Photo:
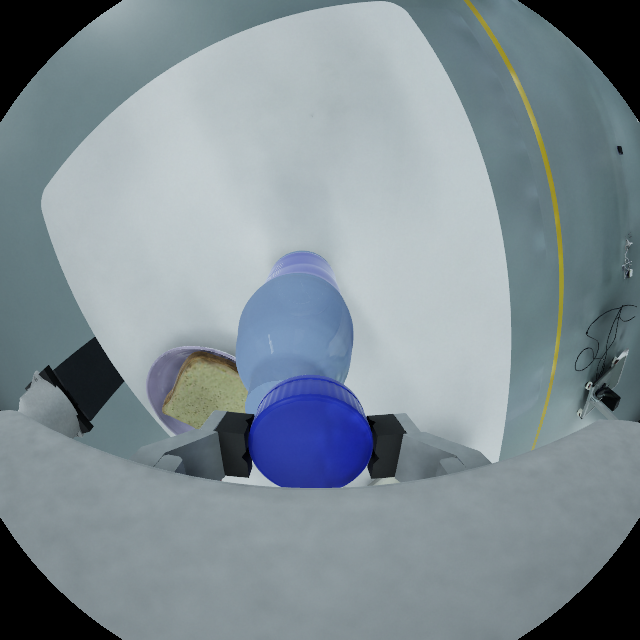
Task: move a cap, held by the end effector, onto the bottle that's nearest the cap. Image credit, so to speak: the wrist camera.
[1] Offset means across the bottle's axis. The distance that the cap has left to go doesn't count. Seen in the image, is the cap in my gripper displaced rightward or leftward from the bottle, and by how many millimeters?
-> Rightward, 8.6 mm
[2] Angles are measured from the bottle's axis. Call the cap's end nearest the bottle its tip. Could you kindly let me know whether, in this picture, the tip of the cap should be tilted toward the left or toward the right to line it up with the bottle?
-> The tip should be tilted toward the left.
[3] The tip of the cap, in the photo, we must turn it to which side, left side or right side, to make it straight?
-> left
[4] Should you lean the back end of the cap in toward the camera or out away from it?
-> away
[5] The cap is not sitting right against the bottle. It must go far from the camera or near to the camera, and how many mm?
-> Far from the camera, by 2.1 mm.
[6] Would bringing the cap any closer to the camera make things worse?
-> Yes
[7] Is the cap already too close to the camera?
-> Yes
